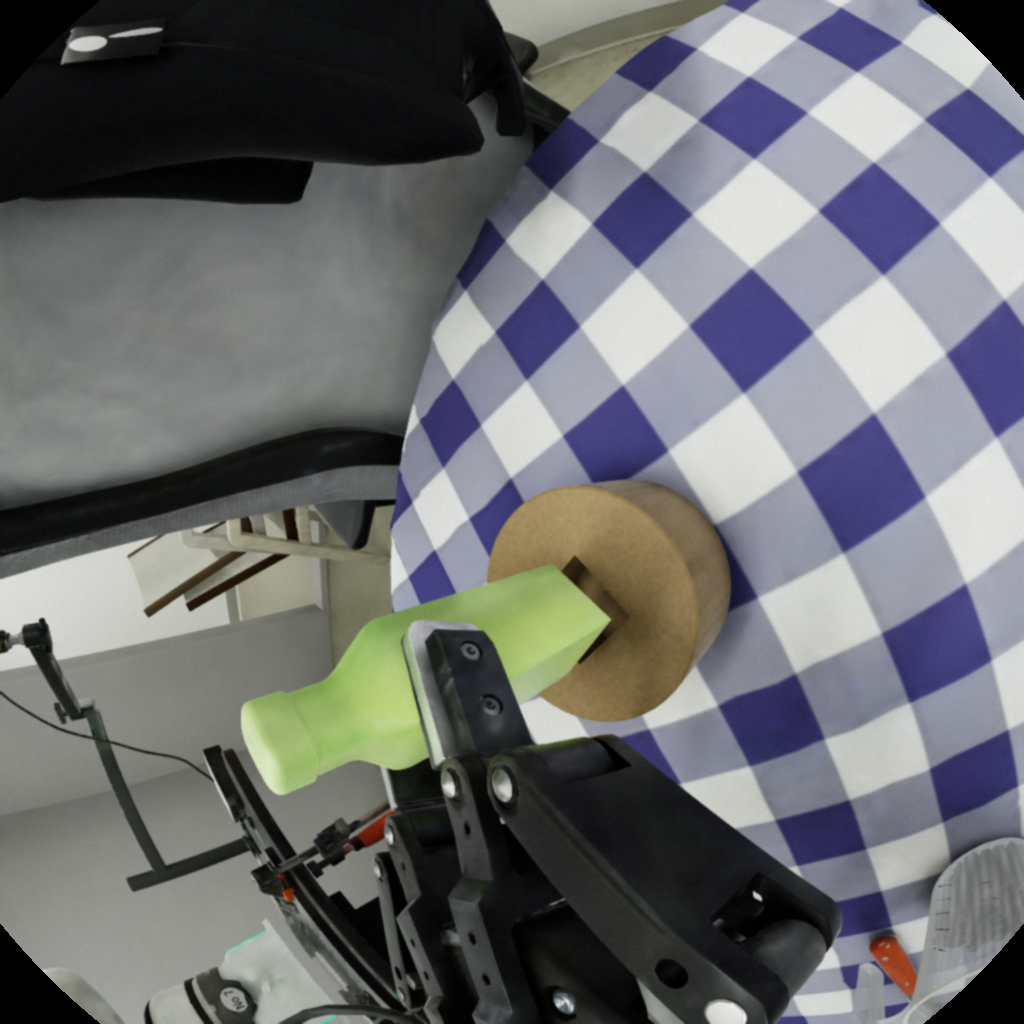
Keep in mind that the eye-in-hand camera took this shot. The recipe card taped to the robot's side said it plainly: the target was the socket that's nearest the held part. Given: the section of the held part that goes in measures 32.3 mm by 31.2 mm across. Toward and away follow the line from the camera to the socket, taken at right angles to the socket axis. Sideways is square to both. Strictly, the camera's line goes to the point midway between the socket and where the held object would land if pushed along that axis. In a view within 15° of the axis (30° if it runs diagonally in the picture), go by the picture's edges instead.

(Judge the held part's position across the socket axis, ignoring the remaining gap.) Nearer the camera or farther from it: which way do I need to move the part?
Farther from it.

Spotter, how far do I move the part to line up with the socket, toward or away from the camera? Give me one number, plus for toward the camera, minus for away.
-2.5 mm

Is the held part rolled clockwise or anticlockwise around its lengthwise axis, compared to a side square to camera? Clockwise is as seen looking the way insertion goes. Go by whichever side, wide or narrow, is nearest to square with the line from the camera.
Anticlockwise

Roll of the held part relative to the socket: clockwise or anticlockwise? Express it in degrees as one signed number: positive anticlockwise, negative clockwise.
+6

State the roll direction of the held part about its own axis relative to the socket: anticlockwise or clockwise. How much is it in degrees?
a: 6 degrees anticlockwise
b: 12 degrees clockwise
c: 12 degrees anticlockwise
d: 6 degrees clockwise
a

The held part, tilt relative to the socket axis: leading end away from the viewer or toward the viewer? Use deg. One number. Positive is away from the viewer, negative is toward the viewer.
0

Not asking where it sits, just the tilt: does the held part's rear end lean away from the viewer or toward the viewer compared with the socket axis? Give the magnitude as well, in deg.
0 degrees
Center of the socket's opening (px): (577, 611)
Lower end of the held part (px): (563, 618)
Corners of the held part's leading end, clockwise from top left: (555, 563), (613, 618), (570, 669), (520, 618)
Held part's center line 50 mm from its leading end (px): (472, 664)
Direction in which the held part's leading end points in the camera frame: [0.64, -0.11, 0.76]

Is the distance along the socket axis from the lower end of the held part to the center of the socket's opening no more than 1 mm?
No
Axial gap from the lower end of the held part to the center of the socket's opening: 13.2 mm
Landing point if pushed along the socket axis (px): (581, 608)
